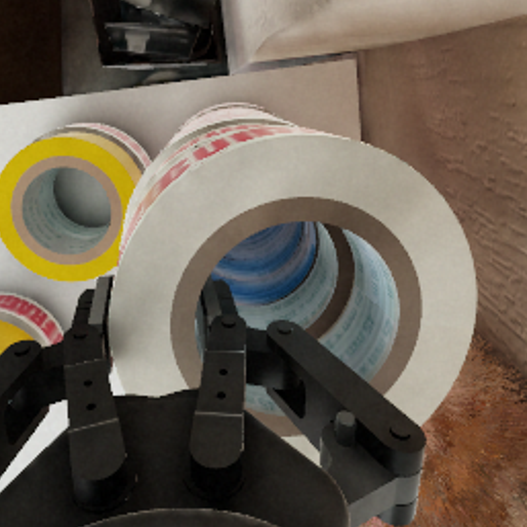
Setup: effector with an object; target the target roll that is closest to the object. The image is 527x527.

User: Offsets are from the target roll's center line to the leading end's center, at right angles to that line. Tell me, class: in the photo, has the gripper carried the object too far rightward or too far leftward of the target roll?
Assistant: It has carried it too far rightward.
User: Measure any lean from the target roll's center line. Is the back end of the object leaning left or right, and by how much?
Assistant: Right, 7°
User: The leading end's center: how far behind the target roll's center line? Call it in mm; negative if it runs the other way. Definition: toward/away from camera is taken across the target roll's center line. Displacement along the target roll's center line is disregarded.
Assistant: -3
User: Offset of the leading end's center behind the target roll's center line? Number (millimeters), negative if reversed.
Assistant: -3
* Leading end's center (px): x=271, y=280
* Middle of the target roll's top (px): x=257, y=271
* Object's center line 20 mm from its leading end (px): x=283, y=299
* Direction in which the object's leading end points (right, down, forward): [-0.08, -0.18, 0.98]
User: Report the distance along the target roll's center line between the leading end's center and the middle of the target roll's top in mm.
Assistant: Hard to tell at this size: about 13 to 39 mm. A closer look would help.
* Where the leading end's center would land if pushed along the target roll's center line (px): x=267, y=263
